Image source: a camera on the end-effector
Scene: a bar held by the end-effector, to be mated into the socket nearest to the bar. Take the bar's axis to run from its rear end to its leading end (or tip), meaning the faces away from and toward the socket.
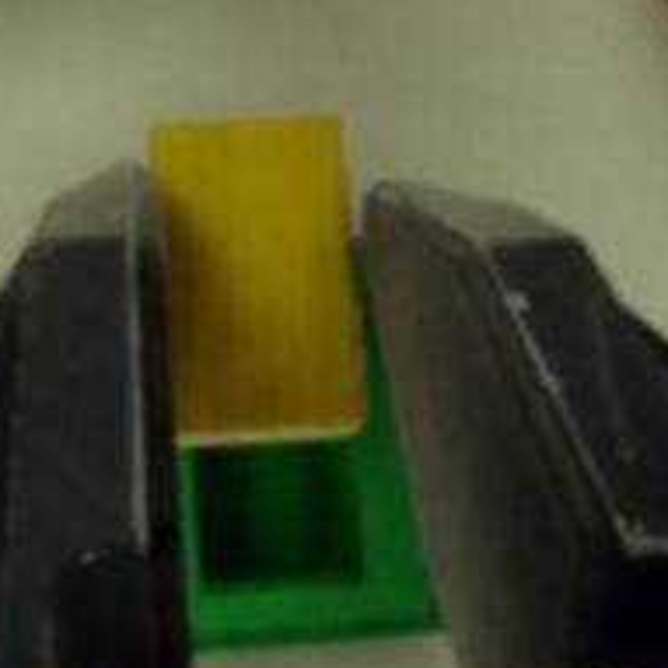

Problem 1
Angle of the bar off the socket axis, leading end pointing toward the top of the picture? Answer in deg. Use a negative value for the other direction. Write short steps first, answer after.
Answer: Leading end at (248, 296)
10 mm back along its center line: (254, 279)
If it were straight, that would be at (264, 280)
The difference has a component of 1.4 px toward the top of the picture
At about 11.87 px/mm, that's 1.4 / 11.87 = 0.1 mm
Its rear end leans asin(0.1 / 10) = 1° that way, so its leading end points toward the bottom of the picture
Answer: -1
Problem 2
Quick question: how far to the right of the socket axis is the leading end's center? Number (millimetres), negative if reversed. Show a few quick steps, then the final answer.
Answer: Leading end at (248, 296), socket at (272, 457)
Gap along the axis ≈ 21.0 mm
Pushed straight in, it lands at (221, 323)
Its miss has a component of 49.8 px left
Scale that way ≈ 9.38 px/mm
Offset = 49.8 / 9.38 = 5.3 mm
Answer: -5.3
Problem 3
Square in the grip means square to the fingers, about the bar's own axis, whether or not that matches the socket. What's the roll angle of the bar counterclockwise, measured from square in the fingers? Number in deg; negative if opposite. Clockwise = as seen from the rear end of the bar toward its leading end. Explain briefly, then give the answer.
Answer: Across its leading end, its midline runs from (160, 301) to (336, 292)
Square in the fingers, that would run from (160, 301) to (336, 291)
So it's rolled about 0°
Answer: 0
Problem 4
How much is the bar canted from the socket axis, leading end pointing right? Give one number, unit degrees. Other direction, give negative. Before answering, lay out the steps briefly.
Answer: Leading end at (248, 296)
10 mm back along its center line: (254, 279)
If it were straight, that would be at (264, 280)
The difference has a component of 10.1 px left
At about 11.91 px/mm, that's 10.1 / 11.91 = 0.8 mm
Its rear end leans asin(0.8 / 10) = 5° that way, so its leading end points right
Answer: 5
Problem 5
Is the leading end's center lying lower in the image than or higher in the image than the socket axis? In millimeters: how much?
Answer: Higher, 14.1 mm
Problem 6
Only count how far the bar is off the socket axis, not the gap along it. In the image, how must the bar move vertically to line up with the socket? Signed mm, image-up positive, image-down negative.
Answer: -14.1 mm
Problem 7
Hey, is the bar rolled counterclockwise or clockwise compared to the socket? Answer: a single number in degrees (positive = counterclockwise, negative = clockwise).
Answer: -1
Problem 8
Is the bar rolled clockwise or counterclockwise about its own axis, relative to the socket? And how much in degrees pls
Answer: Clockwise, 1°
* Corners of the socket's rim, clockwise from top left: (179, 332), (343, 321), (367, 585), (199, 598)
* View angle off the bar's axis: 9°
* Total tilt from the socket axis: 5°
